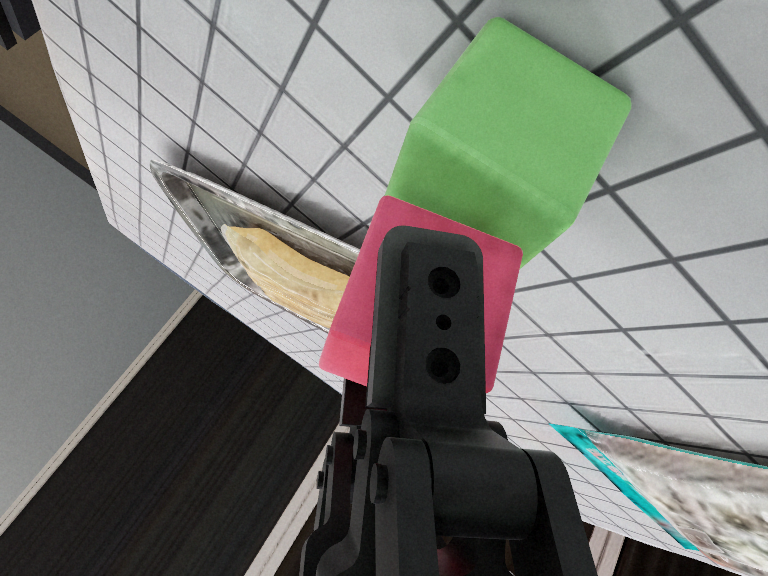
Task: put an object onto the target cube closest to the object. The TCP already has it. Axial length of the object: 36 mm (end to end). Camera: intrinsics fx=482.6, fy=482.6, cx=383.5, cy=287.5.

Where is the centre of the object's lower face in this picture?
[433, 251]
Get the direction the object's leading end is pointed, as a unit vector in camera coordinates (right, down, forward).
[0.30, -0.86, 0.41]
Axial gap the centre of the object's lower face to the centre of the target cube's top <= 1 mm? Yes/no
no
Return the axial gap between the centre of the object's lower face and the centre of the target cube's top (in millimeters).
16.8 mm
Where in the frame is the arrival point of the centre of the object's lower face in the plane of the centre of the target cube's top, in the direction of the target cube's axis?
[462, 206]
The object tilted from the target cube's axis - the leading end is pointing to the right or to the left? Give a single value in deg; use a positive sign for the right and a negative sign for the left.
-13.0
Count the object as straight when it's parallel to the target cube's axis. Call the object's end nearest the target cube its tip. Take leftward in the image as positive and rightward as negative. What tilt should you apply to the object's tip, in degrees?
-13.0°
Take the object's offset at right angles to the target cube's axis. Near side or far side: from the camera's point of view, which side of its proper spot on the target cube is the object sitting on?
Near side
